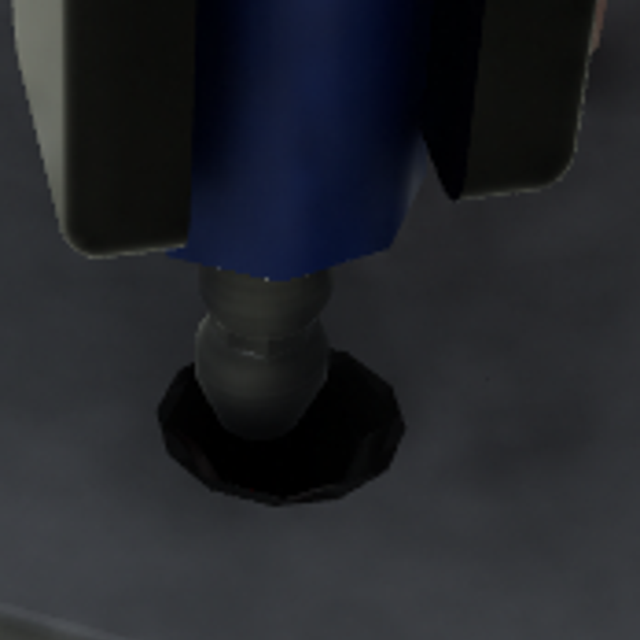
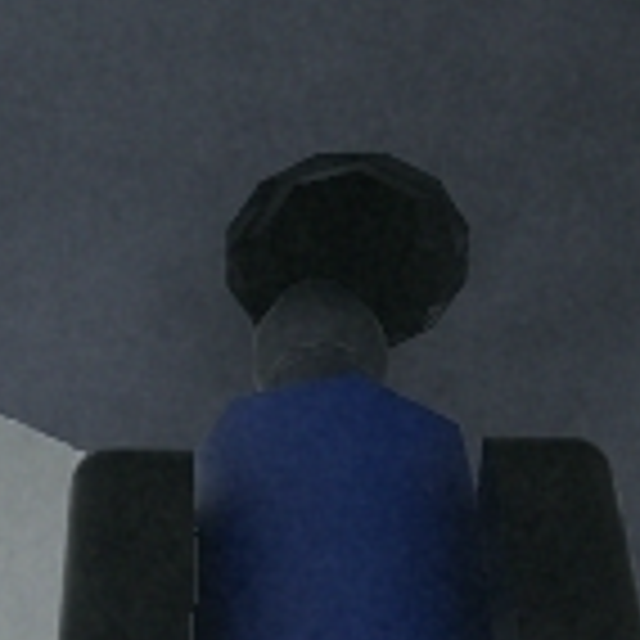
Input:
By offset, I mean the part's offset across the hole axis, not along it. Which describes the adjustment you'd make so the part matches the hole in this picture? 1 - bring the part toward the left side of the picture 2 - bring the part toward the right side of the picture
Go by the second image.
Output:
2
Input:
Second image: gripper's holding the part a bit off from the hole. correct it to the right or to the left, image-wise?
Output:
to the right
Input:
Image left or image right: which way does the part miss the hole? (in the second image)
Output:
Image left
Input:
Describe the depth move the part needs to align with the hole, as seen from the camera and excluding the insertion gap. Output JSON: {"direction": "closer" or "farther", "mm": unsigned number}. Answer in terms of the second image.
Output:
{"direction": "closer", "mm": 1.9}
